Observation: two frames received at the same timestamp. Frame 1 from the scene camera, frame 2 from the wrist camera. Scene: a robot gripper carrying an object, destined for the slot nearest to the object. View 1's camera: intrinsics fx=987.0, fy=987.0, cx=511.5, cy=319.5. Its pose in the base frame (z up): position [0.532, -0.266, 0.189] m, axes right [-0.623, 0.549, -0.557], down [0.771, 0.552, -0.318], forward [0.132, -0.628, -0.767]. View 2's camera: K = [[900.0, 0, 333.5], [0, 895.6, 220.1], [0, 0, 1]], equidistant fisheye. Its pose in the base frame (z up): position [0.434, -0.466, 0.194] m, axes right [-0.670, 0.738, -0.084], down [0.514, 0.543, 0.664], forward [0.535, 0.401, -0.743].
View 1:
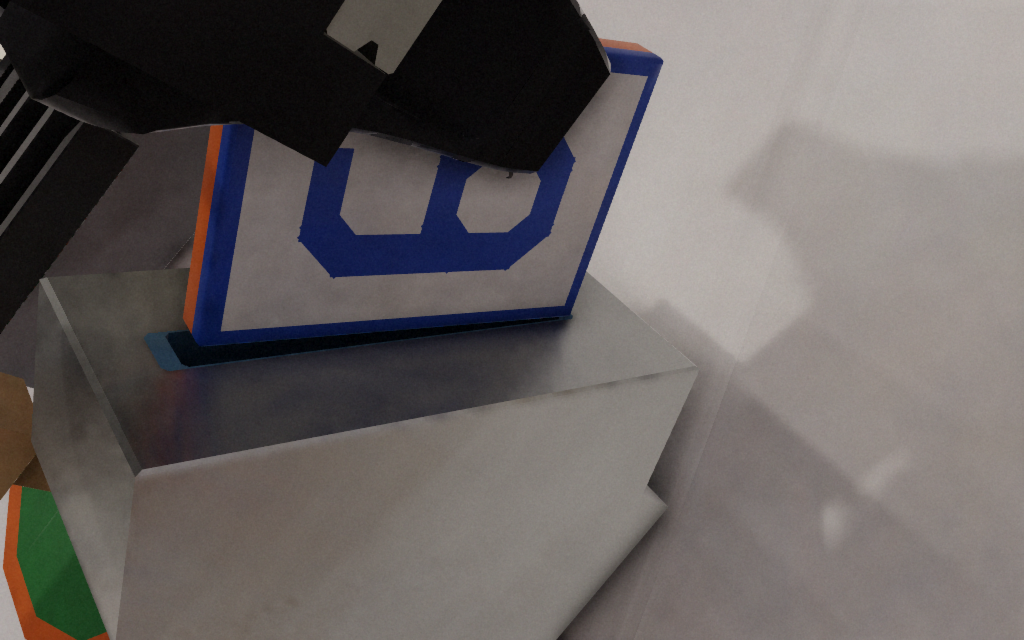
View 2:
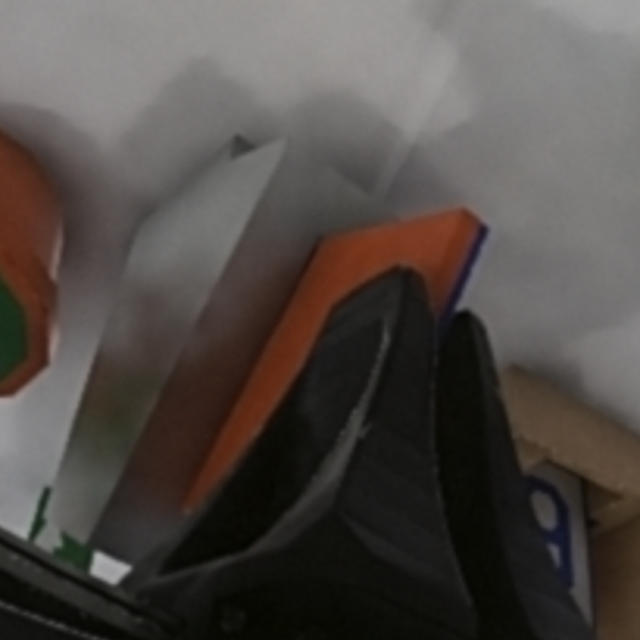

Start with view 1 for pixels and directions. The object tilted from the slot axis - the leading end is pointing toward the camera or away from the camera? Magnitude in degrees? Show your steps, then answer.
Leading end at (397, 318)
20 mm back along its center line: (426, 213)
If it were straight, that would be at (425, 213)
The difference has a component of 0.5 px away from the camera
At about 2.66 px/mm, that's 0.5 / 2.66 = 0.2 mm
Its rear end leans asin(0.2 / 20) = 1° that way, so its leading end points toward the camera
Answer: toward, 1 deg
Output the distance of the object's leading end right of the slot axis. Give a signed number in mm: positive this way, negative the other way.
1.6
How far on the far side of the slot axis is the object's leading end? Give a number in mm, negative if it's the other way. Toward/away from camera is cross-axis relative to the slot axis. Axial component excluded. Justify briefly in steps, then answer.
View 1: leading end at (397, 318), slot at (385, 325)
View 2: leading end at (267, 376), slot at (265, 389)
Let g be the gap along the axis, d the offset away from view 1's camera, and s the offset to the right in view 1
s ≈ 1.6 mm
In view 1 it looks 1.5 mm out along the axis: 0.85 g + 0.52 d = 1.5
In view 2 it looks -2.9 mm across the axis (down is positive): -0.87 d - 0.49 s = -2.9
Solving: g = 0.3 mm, d = 2.4 mm
Answer: 2.4
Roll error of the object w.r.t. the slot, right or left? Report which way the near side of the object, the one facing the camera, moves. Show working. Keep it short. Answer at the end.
Across its leading end, its midline runs from (188, 334) to (560, 306)
Matched to the slot, that would run from (192, 340) to (555, 302)
So it's rolled about 2° left
Answer: left
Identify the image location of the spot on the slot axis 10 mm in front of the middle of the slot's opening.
(399, 273)
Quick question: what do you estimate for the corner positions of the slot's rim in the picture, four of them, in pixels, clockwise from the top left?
(163, 333), (535, 294), (562, 318), (183, 367)
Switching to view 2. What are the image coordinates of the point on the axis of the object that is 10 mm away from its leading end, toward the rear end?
(290, 376)
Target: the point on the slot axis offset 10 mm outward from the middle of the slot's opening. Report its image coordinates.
(288, 390)
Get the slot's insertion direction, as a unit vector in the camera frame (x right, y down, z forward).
[-0.55, 0.13, 0.83]
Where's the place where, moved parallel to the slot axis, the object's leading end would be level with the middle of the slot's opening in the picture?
(267, 376)
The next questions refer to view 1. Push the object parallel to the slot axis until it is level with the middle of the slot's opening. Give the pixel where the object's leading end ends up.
(397, 320)
